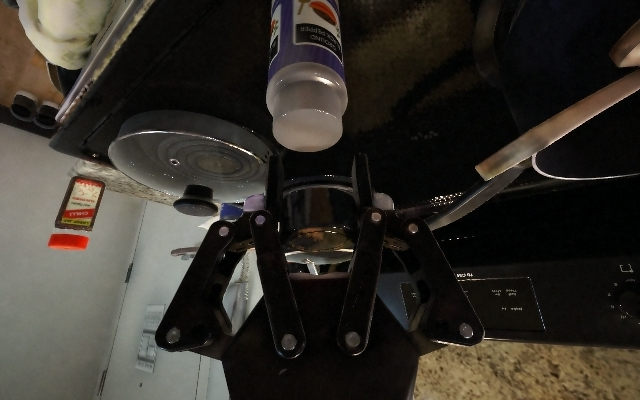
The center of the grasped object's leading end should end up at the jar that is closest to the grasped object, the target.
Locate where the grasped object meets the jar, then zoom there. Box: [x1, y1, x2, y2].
[210, 50, 420, 260]
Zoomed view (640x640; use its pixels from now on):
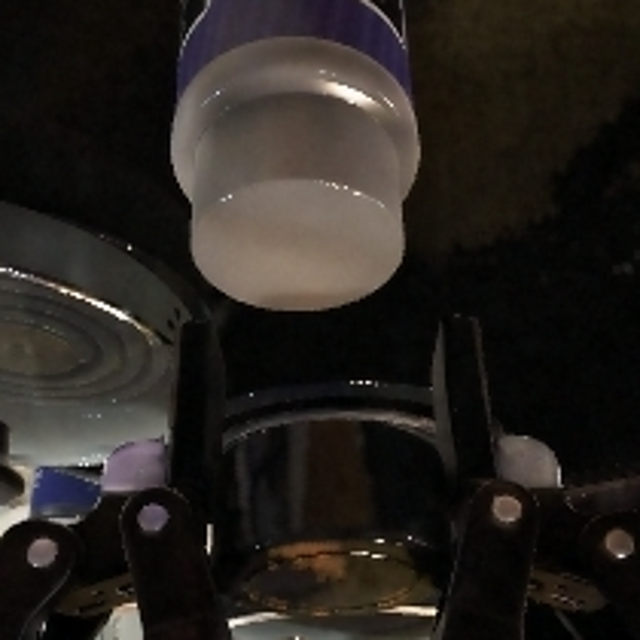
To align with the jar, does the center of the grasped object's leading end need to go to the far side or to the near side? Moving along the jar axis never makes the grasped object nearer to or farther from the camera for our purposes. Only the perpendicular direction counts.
Near side
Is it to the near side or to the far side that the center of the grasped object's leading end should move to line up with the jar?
Near side
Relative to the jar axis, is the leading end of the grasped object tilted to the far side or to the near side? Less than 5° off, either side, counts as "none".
Far side
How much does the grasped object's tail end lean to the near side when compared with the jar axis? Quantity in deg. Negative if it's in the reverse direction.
8
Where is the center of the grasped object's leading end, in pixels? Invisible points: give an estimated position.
(329, 478)
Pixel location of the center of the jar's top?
(298, 254)
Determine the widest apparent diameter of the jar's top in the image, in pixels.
213
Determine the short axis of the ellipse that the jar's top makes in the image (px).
132
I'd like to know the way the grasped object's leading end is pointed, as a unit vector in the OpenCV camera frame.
[-0.04, -0.88, 0.48]
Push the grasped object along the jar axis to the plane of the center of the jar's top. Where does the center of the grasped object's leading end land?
(323, 320)
